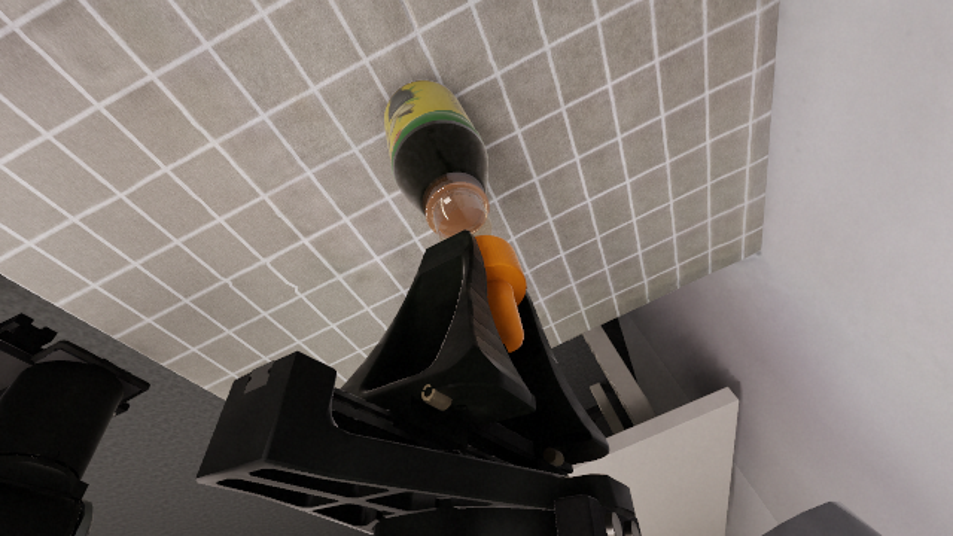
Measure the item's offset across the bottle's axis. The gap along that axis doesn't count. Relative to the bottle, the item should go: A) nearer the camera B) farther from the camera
A
